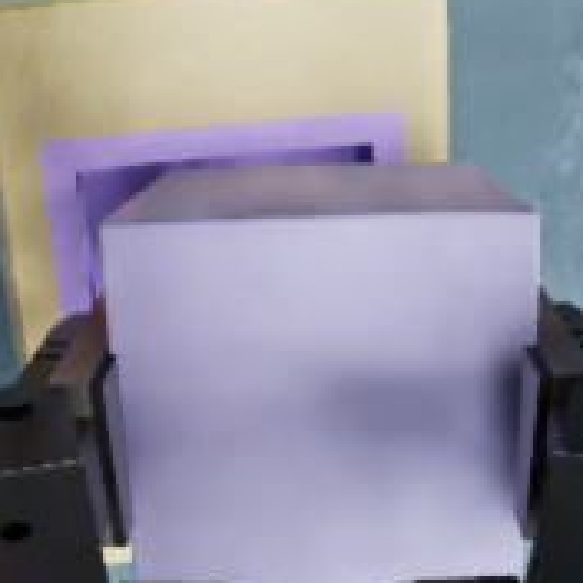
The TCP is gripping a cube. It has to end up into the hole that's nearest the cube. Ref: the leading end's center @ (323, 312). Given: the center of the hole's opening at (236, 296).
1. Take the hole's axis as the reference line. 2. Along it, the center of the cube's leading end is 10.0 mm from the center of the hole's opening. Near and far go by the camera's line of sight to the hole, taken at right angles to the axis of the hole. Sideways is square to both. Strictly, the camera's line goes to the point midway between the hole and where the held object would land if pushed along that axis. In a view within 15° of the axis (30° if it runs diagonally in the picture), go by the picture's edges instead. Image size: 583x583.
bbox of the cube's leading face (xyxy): [168, 161, 472, 449]
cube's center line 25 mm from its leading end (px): (324, 358)
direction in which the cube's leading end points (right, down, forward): [0.01, -0.28, 0.96]
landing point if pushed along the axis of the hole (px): (312, 291)
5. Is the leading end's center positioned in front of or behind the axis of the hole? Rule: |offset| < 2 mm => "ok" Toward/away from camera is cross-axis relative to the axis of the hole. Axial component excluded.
behind
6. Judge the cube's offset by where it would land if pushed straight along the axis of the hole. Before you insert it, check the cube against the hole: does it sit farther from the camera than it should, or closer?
Farther
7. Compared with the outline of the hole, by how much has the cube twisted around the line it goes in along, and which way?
Clockwise, 2°.
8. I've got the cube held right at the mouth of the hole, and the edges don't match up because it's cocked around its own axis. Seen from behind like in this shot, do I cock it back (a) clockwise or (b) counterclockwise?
b
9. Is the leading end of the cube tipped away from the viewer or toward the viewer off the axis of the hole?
away
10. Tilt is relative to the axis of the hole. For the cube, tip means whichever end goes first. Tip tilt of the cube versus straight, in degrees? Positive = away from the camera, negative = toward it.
+10°
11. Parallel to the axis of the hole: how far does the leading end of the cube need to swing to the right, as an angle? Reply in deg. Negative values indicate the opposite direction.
-9
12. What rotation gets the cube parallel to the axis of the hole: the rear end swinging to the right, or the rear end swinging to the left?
right
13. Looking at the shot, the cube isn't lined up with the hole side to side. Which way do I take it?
Left
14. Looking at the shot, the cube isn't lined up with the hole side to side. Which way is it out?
Right
